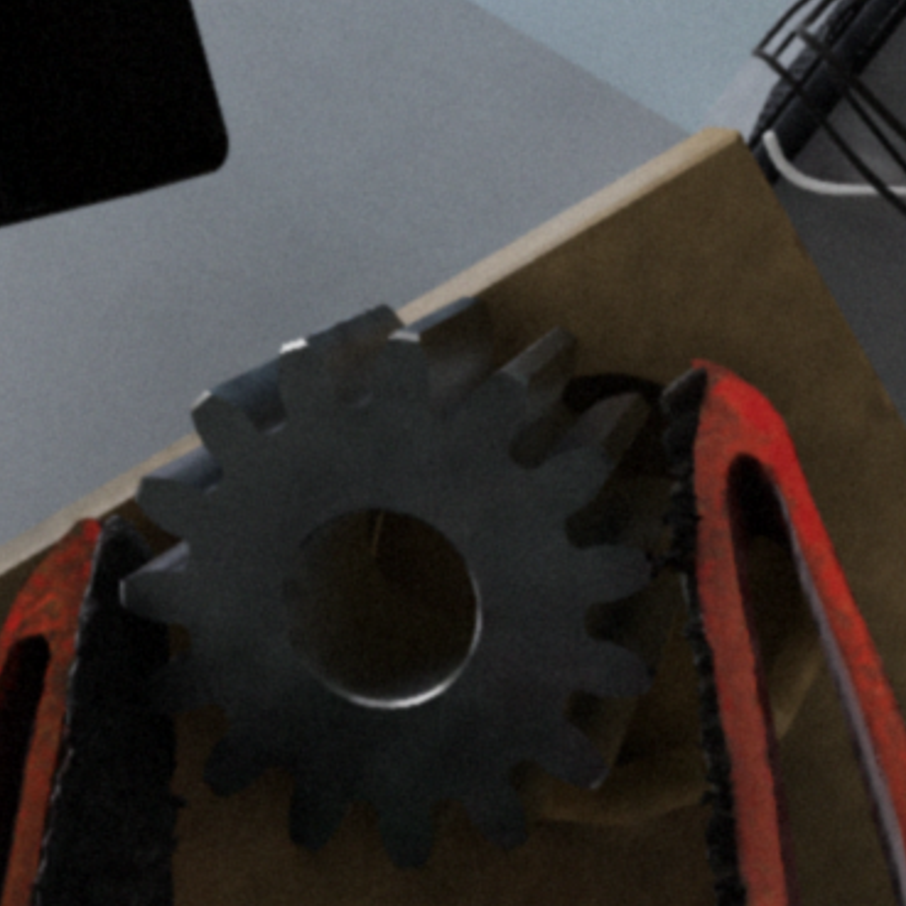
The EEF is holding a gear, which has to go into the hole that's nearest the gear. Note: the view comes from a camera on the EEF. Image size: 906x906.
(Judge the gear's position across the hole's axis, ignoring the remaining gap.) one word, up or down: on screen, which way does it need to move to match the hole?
down
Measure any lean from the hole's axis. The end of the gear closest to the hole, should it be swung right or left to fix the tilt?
It should be swung left.
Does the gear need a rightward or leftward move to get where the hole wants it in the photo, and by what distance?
Rightward, 13.2 mm
